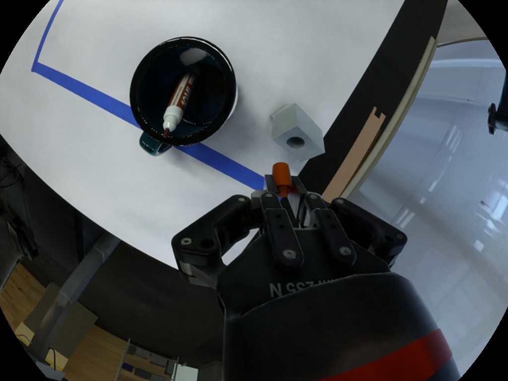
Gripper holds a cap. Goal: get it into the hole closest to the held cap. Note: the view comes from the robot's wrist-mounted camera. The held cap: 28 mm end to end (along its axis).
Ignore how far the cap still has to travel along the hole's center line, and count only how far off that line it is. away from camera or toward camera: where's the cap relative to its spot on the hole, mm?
toward camera, 5 mm

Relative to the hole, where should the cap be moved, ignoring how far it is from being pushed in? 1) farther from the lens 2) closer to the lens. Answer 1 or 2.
1

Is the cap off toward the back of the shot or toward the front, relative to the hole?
Toward the front

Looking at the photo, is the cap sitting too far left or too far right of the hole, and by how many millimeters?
Too far left, 14 mm

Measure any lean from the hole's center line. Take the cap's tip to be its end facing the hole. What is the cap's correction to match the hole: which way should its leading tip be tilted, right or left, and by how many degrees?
Right, 6 degrees

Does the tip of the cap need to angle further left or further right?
Further right
